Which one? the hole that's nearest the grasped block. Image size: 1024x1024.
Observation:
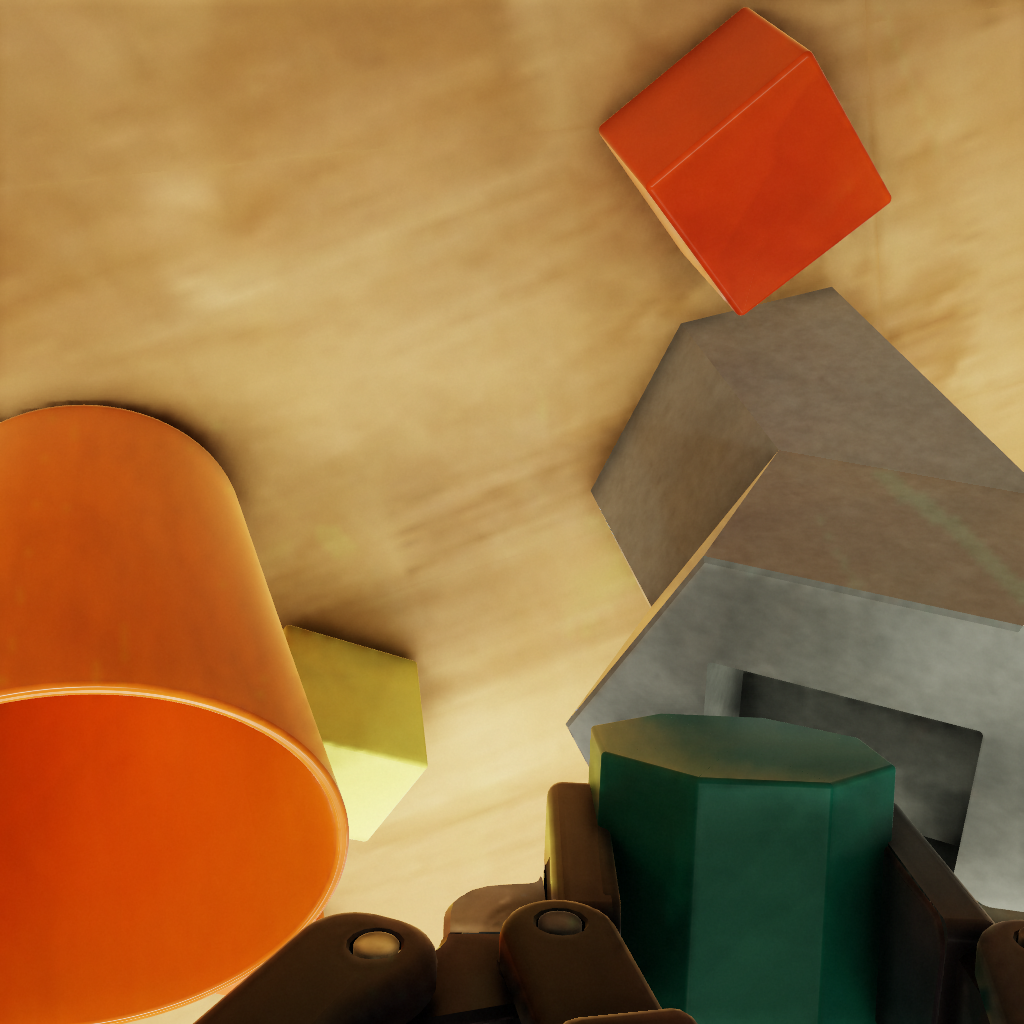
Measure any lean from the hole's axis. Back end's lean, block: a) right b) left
b

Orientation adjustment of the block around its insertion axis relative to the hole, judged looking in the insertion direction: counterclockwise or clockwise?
clockwise

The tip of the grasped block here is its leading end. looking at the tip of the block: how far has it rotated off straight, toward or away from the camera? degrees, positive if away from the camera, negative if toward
+18°

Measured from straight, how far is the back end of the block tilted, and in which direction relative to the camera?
18°, toward the camera
